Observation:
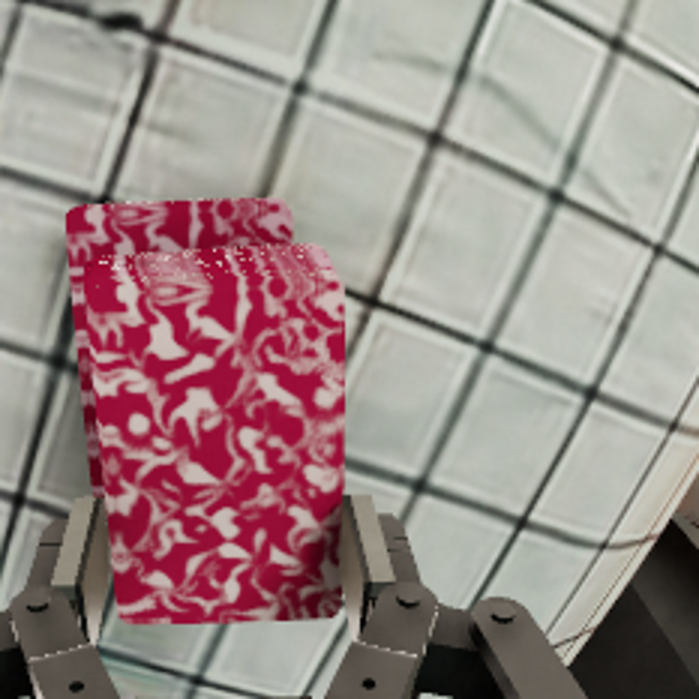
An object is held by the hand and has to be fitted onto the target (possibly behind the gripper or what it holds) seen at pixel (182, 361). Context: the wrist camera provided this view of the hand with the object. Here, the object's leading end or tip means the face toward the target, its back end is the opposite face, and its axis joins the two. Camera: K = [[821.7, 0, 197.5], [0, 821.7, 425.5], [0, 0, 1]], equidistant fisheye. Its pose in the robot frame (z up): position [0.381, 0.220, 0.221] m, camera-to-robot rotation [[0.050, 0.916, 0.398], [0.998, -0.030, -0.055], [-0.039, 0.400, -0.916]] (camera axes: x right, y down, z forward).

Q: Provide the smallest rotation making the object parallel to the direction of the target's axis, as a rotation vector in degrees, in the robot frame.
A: [1, 7, 0]
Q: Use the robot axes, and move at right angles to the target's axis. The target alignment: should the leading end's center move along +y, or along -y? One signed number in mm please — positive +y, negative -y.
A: -9.3
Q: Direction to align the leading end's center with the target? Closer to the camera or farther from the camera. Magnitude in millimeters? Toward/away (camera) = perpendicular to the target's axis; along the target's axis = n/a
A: Closer, 6.9 mm
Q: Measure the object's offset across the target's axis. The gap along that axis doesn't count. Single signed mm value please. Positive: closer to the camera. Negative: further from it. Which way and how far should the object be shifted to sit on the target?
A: 6.9
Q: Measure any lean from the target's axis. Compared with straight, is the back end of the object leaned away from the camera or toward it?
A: Toward the camera
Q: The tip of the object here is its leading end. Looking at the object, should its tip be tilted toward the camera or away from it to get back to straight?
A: toward
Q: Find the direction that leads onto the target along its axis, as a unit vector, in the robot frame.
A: [0.00, 0.00, -1.00]
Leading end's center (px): (216, 430)
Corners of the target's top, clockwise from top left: (61, 206), (287, 195), (291, 501), (93, 506)
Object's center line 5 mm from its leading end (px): (216, 436)
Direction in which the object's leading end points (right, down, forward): [0.03, -0.28, 0.96]
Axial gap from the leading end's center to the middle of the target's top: 27.9 mm
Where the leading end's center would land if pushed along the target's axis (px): (218, 389)
